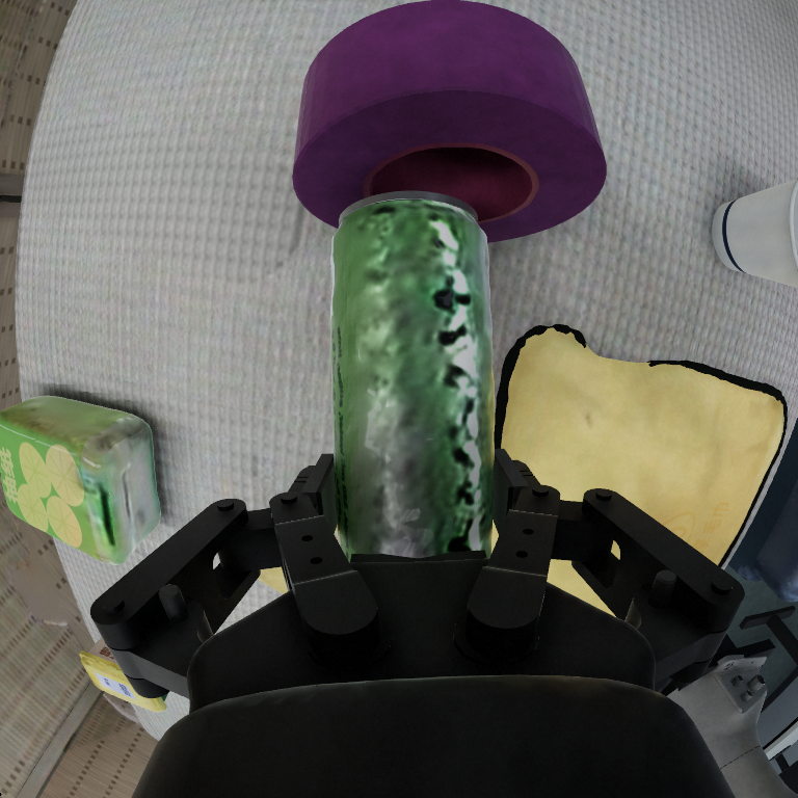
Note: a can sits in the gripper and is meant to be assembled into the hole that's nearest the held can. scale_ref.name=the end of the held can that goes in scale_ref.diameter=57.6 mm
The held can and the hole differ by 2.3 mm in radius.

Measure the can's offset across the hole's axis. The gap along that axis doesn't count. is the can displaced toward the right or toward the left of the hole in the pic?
toward the left
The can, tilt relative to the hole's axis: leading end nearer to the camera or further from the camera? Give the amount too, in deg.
1° nearer
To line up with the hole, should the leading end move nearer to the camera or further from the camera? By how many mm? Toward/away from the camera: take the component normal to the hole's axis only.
0.1 mm nearer
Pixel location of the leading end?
(408, 222)
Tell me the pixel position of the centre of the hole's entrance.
(450, 192)
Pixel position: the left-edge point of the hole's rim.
(369, 196)
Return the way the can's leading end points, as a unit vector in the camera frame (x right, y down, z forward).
[-0.02, -1.00, -0.03]
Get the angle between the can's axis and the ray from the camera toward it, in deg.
66
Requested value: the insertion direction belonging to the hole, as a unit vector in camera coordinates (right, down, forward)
[-0.02, -1.00, 0.00]
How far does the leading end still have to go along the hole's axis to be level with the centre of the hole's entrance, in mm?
12.4 mm
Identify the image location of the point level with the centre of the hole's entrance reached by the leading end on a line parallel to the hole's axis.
(407, 193)
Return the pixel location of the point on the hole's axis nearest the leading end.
(452, 220)
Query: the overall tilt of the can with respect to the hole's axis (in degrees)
1
